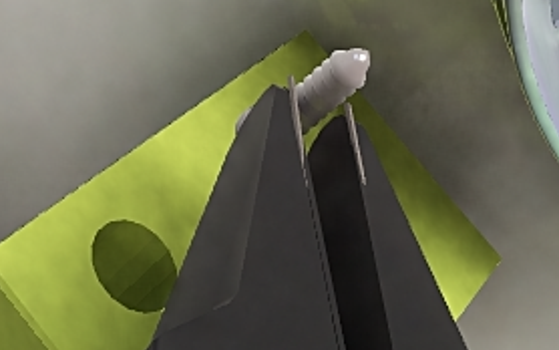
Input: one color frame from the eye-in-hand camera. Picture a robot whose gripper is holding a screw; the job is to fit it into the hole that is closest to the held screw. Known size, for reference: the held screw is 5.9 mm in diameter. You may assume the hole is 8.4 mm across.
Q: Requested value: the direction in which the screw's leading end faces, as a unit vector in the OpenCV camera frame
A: [-0.59, 0.61, 0.53]

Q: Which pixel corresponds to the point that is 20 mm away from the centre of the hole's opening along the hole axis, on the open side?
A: (274, 135)

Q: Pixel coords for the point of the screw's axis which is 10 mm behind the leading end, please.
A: (328, 85)

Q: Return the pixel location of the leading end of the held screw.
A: (258, 147)

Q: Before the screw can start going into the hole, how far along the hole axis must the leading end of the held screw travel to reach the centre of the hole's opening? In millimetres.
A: 13.6 mm

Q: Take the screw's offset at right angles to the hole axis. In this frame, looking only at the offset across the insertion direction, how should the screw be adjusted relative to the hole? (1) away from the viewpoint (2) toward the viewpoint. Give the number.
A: 2

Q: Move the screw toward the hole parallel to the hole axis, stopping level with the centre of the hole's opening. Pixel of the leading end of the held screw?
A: (168, 231)

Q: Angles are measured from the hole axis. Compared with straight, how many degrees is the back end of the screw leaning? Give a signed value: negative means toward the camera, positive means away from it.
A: -4°

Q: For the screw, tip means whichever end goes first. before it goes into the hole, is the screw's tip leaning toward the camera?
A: no

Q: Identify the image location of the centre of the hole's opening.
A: (135, 265)

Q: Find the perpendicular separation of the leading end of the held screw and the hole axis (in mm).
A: 5.6
